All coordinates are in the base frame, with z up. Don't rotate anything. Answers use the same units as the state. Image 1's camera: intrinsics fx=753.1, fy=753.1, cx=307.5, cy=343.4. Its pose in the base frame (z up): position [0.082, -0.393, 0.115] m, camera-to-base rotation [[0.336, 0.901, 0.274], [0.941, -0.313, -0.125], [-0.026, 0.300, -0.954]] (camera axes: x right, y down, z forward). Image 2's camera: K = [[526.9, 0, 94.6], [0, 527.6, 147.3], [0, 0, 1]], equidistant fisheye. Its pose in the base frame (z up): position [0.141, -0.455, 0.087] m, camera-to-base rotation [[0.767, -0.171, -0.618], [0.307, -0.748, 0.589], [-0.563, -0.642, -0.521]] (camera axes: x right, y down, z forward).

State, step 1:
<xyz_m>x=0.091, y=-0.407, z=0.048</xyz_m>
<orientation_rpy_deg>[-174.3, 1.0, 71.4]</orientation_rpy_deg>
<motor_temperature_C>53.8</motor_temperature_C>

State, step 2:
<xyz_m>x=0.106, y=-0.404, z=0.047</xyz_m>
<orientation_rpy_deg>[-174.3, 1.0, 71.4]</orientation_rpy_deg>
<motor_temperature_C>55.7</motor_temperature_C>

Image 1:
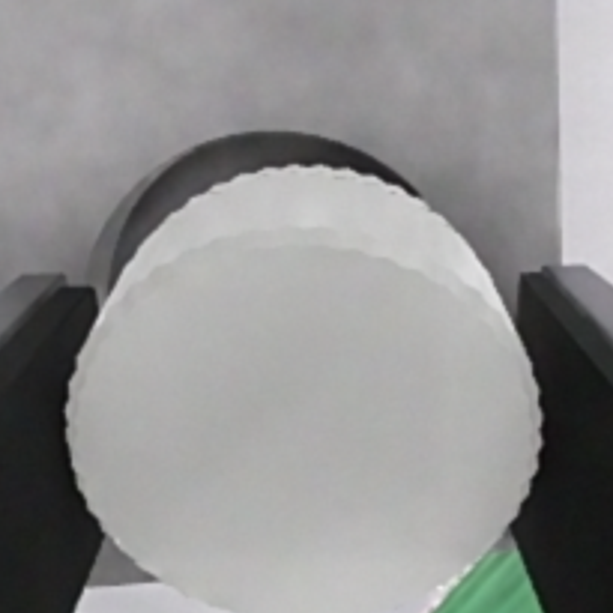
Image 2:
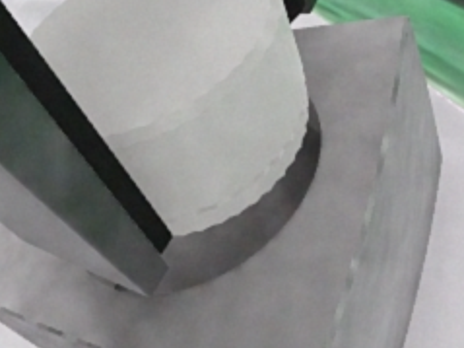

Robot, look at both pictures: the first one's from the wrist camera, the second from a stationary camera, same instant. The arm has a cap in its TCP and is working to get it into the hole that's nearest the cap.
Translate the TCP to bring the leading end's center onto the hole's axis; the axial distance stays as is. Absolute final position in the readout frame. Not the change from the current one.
x=0.105, y=-0.407, z=0.047

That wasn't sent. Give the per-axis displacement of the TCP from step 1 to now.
x=0.015, y=0.003, z=-0.001
